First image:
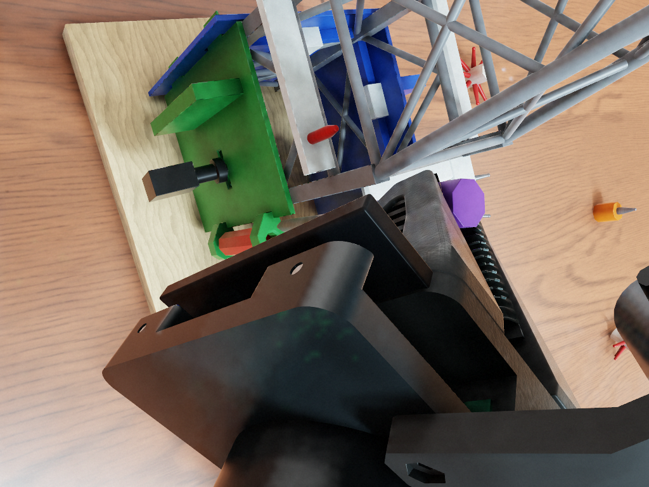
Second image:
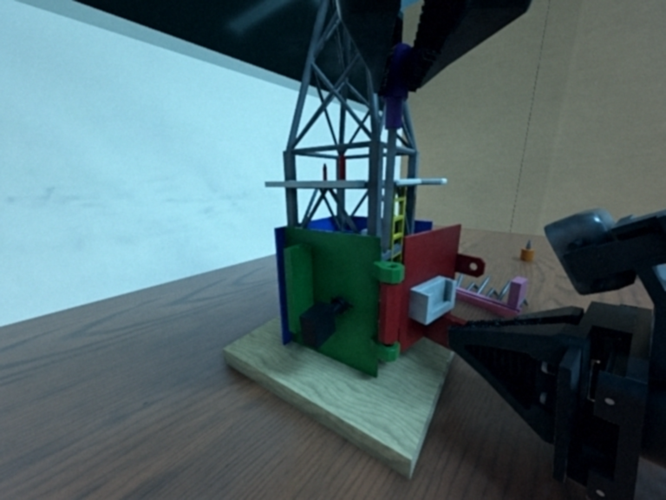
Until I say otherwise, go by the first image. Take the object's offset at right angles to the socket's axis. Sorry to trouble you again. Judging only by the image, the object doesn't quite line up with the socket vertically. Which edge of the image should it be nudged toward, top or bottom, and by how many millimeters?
Bottom, 5.8 mm
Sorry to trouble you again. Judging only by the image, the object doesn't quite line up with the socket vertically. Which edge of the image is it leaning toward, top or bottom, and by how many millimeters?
Top, 5.8 mm
